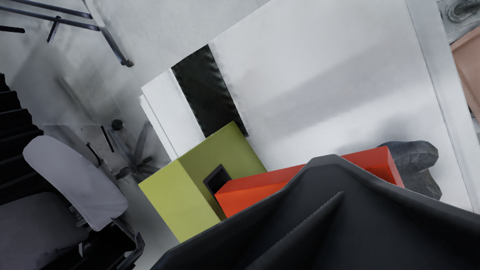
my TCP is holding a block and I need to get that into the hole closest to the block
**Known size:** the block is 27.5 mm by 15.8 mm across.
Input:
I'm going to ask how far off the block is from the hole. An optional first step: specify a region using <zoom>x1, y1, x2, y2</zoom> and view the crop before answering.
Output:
<zoom>140, 100, 310, 270</zoom>
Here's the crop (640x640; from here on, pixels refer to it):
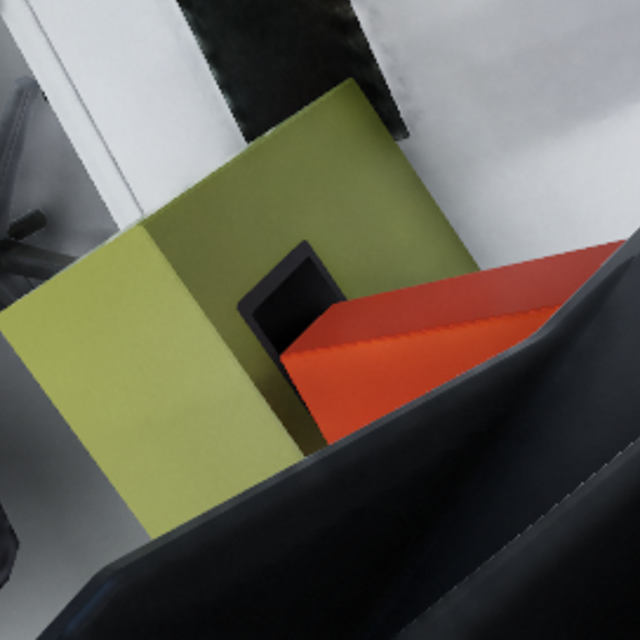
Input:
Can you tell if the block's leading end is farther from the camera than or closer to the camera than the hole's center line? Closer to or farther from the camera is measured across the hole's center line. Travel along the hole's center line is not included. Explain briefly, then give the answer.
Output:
Leading end at [343, 397], hole at [331, 355]
Gap along the axis ≈ 8.5 mm
Pushed straight in, it lands at [309, 410]
Its miss has a component of 38.2 px closer to the camera
Scale that way ≈ 3.86 px/mm
Offset = 38.2 / 3.86 = 9.9 mm
=> Closer
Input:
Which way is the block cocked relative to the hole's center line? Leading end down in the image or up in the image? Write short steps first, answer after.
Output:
Leading end at [343, 397]
10 mm back along its center line: [387, 392]
If it were straight, that would be at [387, 381]
The difference has a component of 9.8 px down in the image
At about 6.46 px/mm, that's 9.8 / 6.46 = 1.5 mm
Its back end leans asin(1.5 / 10) = 9° that way, so its leading end points up in the image
=> Up
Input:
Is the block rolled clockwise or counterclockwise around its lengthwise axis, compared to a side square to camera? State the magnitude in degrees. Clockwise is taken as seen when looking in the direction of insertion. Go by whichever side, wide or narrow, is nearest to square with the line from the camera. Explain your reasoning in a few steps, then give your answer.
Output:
Across its leading end, its midline runs from [305, 328] to [381, 465]
Square to the camera, that would run from [335, 314] to [352, 485]
So it's rolled about 33° counterclockwise
=> 33° counterclockwise
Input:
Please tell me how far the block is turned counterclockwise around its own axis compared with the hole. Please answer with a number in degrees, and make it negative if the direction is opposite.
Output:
-1
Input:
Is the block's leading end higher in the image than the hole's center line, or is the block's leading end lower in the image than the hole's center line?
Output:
Lower
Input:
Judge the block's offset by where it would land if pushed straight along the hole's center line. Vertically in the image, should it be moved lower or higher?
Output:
Higher
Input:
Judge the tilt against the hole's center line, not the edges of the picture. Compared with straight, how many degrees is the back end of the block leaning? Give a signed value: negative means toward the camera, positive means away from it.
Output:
-4°
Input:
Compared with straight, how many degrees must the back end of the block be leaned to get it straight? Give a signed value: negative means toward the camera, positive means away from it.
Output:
+4°
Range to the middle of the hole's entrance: 15.9 cm
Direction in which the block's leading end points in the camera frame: [-0.73, 0.29, 0.62]
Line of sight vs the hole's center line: 48°
